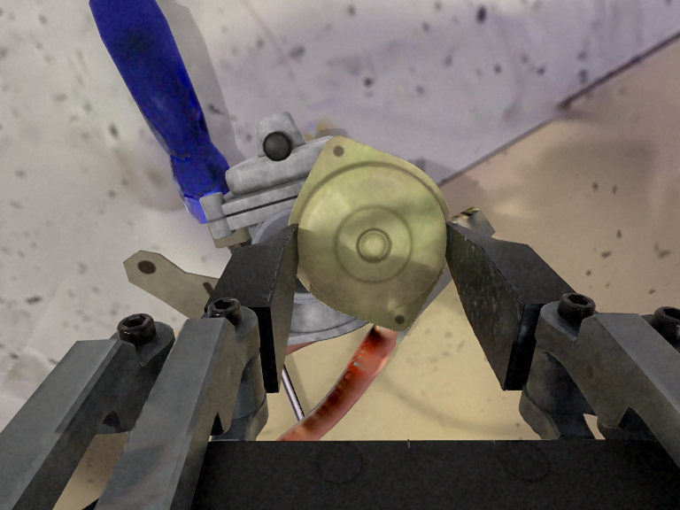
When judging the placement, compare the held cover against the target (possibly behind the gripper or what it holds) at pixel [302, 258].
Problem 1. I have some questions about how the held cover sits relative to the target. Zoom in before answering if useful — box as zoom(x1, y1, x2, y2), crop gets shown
zoom(190, 20, 600, 430)
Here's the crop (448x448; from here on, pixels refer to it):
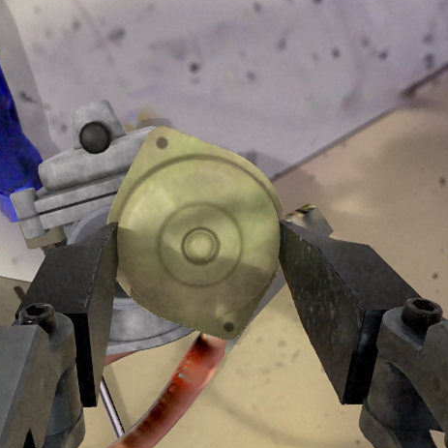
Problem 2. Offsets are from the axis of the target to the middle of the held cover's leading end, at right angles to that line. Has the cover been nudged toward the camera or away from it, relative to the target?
Toward it
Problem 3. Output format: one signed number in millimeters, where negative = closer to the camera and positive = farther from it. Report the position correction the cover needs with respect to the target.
7
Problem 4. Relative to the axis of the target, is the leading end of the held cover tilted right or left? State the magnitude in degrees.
0°
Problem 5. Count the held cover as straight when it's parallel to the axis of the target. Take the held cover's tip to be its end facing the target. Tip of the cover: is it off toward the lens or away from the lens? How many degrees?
Away from the lens, 6°
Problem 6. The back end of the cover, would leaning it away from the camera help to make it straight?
Yes
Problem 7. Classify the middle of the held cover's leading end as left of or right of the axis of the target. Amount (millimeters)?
Right, 22 mm
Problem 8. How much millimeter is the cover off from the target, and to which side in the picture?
22 mm to the right
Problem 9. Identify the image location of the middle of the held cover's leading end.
(196, 238)
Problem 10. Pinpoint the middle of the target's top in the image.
(122, 259)
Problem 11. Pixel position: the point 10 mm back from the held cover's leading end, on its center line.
(200, 245)
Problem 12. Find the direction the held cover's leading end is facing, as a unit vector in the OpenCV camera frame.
[-0.02, -0.22, 0.98]
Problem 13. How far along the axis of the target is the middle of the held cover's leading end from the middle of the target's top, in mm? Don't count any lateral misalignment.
6 mm
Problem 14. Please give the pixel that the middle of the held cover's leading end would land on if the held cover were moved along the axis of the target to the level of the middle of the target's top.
(194, 233)
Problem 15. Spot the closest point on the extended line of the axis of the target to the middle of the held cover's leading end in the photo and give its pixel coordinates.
(121, 266)
